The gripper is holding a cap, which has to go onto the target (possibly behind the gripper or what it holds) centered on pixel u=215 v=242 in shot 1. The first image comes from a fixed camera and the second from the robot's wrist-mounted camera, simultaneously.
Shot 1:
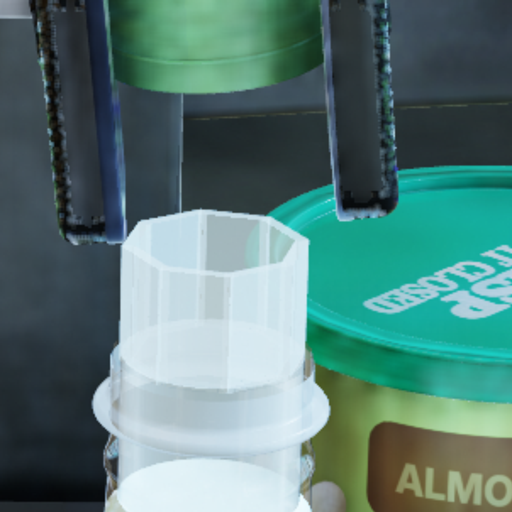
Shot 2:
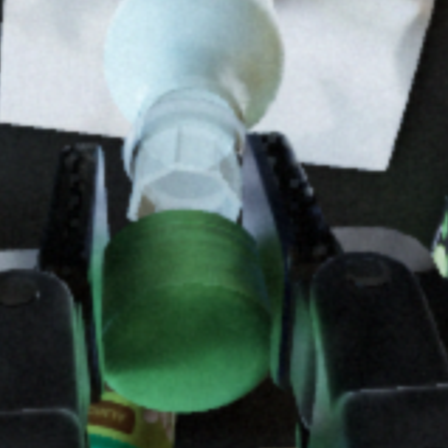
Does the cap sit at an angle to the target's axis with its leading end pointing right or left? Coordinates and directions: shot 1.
Right

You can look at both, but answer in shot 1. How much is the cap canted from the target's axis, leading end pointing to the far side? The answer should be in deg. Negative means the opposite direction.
1

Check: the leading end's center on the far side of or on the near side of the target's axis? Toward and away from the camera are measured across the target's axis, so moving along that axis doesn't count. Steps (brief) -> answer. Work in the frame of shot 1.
Shot 1: leading end at (216, 51), target at (215, 242)
Shot 2: leading end at (181, 277), target at (184, 210)
Let g be the gap along the axis, d the offset away from shot 1's camera, and s the offset to the right in shot 1
s ≈ -0.5 mm
In shot 1 it looks 20.7 mm out along the axis: 0.93 g + 0.36 d = 20.7
In shot 2 it looks 10.4 mm out along the axis: 0.57 g + 0.82 d + 0.04 s = 10.4
Solving: g = 23.7 mm, d = -3.8 mm
Answer: Near side
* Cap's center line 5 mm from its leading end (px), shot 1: (213, 7)
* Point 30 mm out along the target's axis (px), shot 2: (175, 323)
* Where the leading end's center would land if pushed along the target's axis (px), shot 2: (187, 192)
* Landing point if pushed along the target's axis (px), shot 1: (211, 255)

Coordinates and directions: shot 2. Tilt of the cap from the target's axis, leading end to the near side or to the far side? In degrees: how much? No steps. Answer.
Far side, 1°
